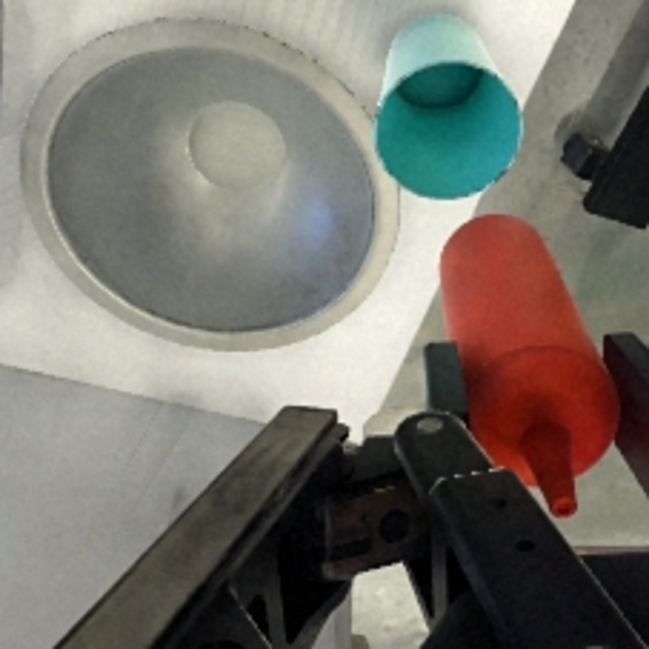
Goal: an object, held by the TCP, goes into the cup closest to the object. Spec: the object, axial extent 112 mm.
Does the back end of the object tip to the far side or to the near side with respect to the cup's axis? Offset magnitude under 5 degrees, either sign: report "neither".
near side
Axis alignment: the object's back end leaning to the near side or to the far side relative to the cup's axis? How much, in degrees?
near side, 10.9 degrees
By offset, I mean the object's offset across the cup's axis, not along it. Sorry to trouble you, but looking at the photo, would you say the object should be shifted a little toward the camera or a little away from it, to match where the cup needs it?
toward
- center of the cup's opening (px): x=447, y=134
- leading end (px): x=493, y=264
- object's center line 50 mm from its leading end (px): x=515, y=341
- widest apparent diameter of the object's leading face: 110 px
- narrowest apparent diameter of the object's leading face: 99 px
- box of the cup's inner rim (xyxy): [376, 63, 519, 198]
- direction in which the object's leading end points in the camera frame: [0.00, -0.45, 0.89]
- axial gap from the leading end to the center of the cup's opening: 34.5 mm
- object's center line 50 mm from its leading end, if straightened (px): x=515, y=371
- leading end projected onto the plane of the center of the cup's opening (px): x=481, y=209
